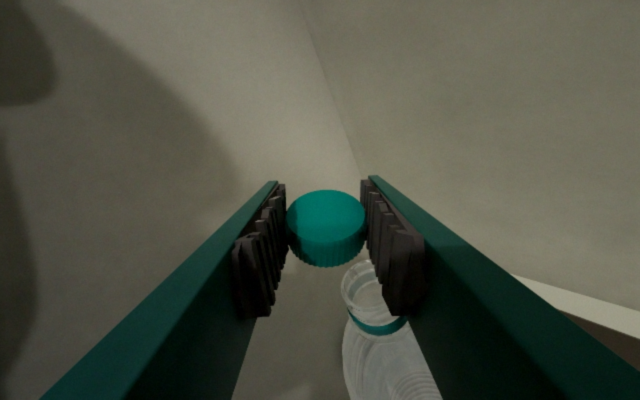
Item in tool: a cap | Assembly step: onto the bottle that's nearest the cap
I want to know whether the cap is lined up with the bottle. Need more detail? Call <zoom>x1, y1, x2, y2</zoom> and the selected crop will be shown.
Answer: <zoom>260, 170, 420, 330</zoom>
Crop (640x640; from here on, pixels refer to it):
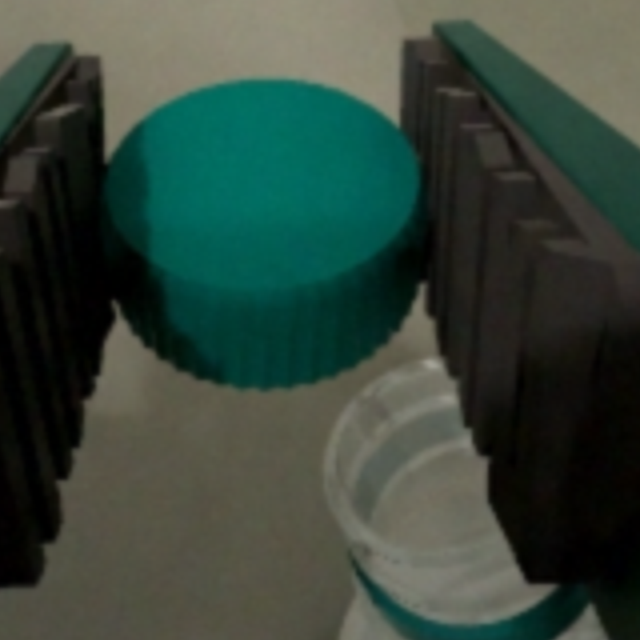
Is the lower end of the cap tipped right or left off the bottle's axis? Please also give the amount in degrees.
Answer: 17° left
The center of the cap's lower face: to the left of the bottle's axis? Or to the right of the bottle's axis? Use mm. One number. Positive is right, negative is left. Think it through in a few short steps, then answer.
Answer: Lower end at (264, 253), bottle at (434, 442)
Gap along the axis ≈ 30.4 mm
Pushed straight on, it lands at (364, 450)
Its miss has a component of 66.5 px left
Scale that way ≈ 8.54 px/mm
Offset = 66.5 / 8.54 = 7.8 mm
Final answer: -7.8
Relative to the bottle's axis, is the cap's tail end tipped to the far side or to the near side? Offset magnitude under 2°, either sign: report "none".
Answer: Near side
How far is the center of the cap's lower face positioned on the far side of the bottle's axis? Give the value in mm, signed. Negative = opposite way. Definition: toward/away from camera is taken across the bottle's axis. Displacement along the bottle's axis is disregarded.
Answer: 3.3
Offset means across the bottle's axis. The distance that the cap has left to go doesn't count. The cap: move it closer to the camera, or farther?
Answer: Closer
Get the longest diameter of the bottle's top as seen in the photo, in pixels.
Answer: 246
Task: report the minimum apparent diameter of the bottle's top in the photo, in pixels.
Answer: 206
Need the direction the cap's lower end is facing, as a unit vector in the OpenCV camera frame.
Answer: [0.06, 0.79, 0.61]
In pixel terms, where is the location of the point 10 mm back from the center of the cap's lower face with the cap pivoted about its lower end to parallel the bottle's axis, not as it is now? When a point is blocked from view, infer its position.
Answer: (225, 175)
